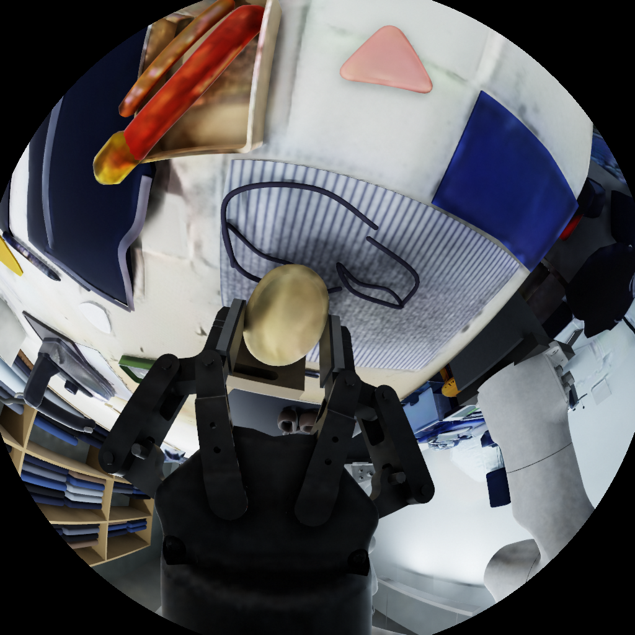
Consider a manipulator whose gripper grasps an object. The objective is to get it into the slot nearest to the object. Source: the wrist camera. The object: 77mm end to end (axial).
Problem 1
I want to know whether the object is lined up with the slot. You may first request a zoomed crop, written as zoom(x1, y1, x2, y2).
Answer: zoom(190, 260, 360, 430)
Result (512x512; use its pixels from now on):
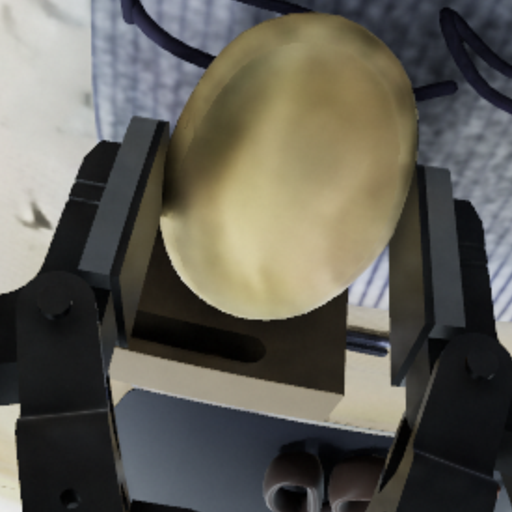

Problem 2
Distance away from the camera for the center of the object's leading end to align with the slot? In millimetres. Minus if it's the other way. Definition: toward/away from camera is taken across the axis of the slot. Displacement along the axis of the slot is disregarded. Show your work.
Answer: Leading end at [241, 313], slot at [187, 335]
Gap along the axis ≈ 10.2 mm
Pushed straight in, it lands at [233, 333]
Its miss has a component of 17.3 px away from the camera
Scale that way ≈ 3.61 px/mm
Offset = 17.3 / 3.61 = 4.8 mm
Final answer: -4.8

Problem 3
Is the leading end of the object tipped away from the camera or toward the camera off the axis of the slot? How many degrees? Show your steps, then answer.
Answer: Leading end at [241, 313]
50 mm back along its center line: [297, 145]
If it were straight, that would be at [297, 174]
The difference has a component of 29.2 px away from the camera
At about 3.97 px/mm, that's 29.2 / 3.97 = 7.4 mm
Its tail end leans asin(7.4 / 50) = 9° that way, so its leading end points toward the camera
Final answer: Toward, 9°
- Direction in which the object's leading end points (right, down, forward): [-0.34, 0.74, 0.58]
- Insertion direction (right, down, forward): [-0.35, 0.64, 0.68]
